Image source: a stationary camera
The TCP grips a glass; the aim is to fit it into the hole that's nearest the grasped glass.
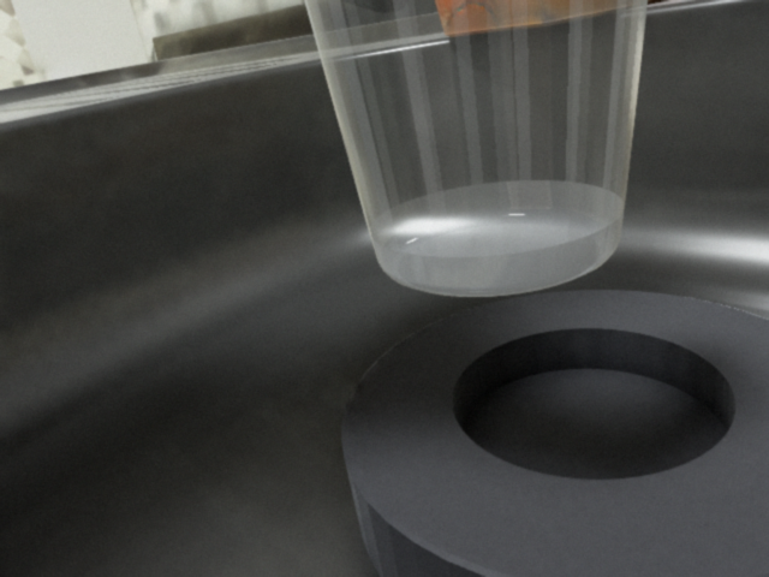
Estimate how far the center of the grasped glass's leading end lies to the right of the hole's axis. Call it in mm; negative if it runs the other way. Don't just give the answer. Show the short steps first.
Lower end at (495, 254), hole at (584, 390)
Gap along the axis ≈ 29.9 mm
Pushed straight in, it lands at (505, 351)
Its miss has a component of 75.4 px to the left
Scale that way ≈ 3.83 px/mm
Offset = 75.4 / 3.83 = 19.7 mm
Answer: -19.7
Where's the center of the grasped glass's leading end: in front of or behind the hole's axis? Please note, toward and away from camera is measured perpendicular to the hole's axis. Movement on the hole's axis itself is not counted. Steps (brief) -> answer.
Lower end at (495, 254), hole at (584, 390)
Gap along the axis ≈ 29.9 mm
Pushed straight in, it lands at (505, 351)
Its miss has a component of 41.4 px away from the viewer
Scale that way ≈ 1.94 px/mm
Offset = 41.4 / 1.94 = 21.3 mm
Answer: behind
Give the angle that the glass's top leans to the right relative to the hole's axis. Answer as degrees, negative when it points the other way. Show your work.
Lower end at (495, 254)
50 mm back along its center line: (478, 59)
If it were straight, that would be at (475, 59)
The difference has a component of 2.6 px to the right
At about 4.25 px/mm, that's 2.6 / 4.25 = 0.6 mm
Its top leans asin(0.6 / 50) = 1° that way, so its lower end points to the left
Answer: 1
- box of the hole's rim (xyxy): [452, 328, 735, 479]
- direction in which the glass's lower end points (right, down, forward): [0.15, 0.92, 0.37]
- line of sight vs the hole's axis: 57 degrees
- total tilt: 1 degree
